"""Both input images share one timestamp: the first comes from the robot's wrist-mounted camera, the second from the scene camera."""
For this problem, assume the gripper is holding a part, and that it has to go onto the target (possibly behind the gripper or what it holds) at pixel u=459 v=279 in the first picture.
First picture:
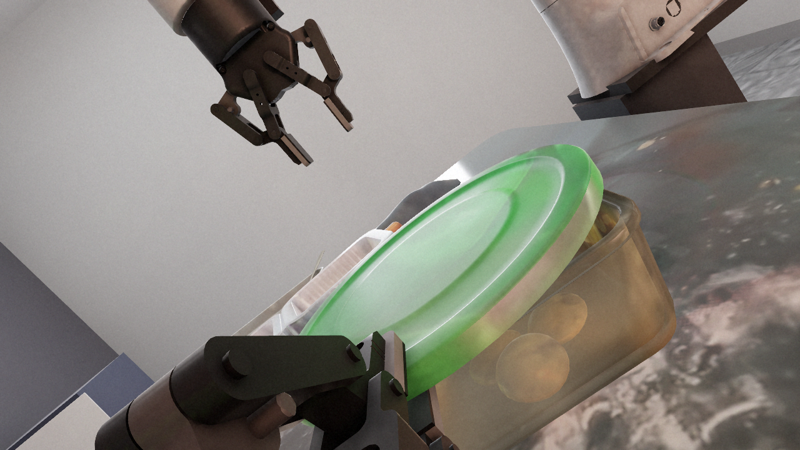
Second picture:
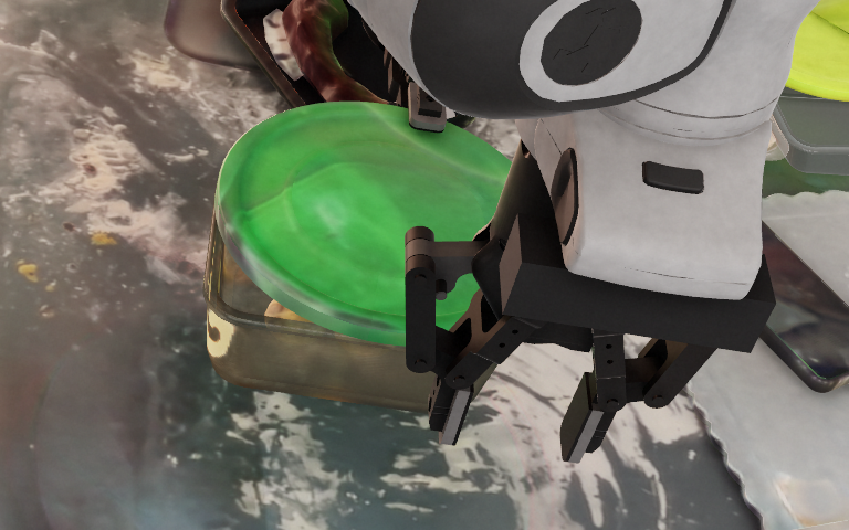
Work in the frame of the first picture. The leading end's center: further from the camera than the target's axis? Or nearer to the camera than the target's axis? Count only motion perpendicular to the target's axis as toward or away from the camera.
nearer
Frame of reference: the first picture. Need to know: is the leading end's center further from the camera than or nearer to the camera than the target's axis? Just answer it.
nearer
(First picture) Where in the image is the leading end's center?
[431, 272]
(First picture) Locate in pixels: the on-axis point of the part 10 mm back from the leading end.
[420, 259]
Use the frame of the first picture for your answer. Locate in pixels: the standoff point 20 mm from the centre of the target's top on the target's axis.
[438, 253]
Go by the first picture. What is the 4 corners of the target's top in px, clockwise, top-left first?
[351, 319], [550, 169], [659, 206], [322, 445]
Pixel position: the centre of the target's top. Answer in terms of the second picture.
[365, 255]
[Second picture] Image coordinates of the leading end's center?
[385, 222]
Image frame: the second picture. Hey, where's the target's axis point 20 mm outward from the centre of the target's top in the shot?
[372, 230]
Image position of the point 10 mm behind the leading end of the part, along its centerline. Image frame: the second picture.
[389, 209]
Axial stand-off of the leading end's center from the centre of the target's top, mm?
17.4 mm
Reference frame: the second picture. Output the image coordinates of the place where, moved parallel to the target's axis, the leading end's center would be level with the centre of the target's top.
[379, 243]
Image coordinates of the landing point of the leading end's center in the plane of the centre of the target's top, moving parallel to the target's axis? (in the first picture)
[450, 295]
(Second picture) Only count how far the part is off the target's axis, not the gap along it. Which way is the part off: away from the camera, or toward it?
away
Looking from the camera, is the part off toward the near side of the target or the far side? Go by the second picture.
Far side
